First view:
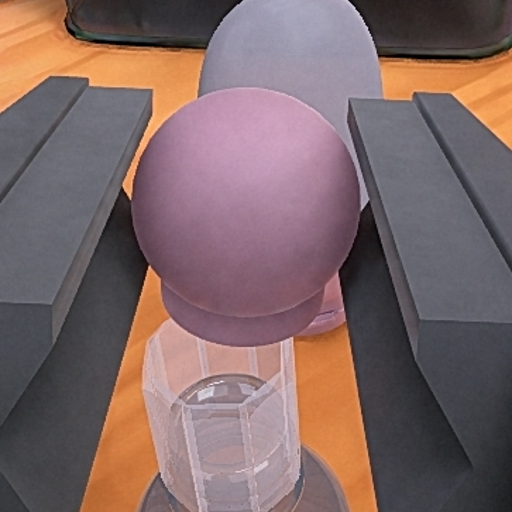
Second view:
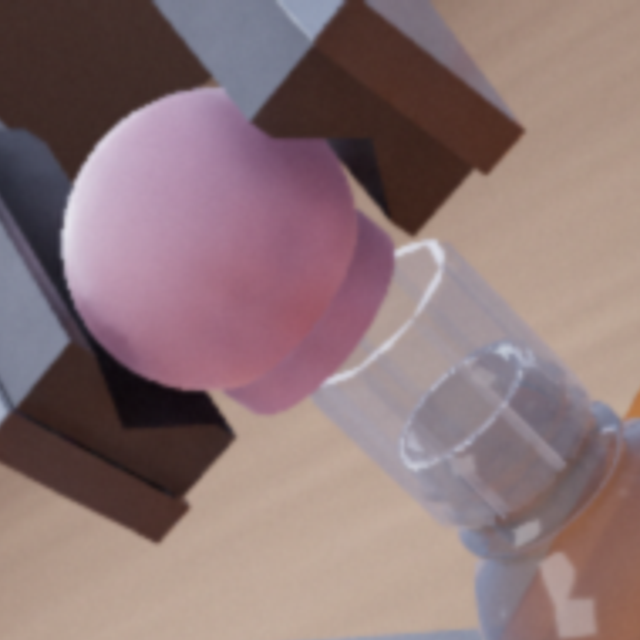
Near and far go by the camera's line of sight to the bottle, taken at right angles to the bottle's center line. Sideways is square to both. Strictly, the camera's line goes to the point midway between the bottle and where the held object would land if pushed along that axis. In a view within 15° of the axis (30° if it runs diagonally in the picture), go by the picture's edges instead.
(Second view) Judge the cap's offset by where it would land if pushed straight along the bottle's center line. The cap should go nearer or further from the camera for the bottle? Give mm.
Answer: Further, 5 mm.
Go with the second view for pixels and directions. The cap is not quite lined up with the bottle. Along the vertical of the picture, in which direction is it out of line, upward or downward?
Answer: Downward
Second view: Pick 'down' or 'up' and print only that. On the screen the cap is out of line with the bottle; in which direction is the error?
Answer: down
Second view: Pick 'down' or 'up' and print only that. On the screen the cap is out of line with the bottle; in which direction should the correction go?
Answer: up
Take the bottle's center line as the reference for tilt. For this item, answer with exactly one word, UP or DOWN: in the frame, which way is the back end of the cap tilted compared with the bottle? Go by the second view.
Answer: DOWN
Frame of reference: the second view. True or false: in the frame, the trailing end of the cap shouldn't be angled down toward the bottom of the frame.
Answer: True
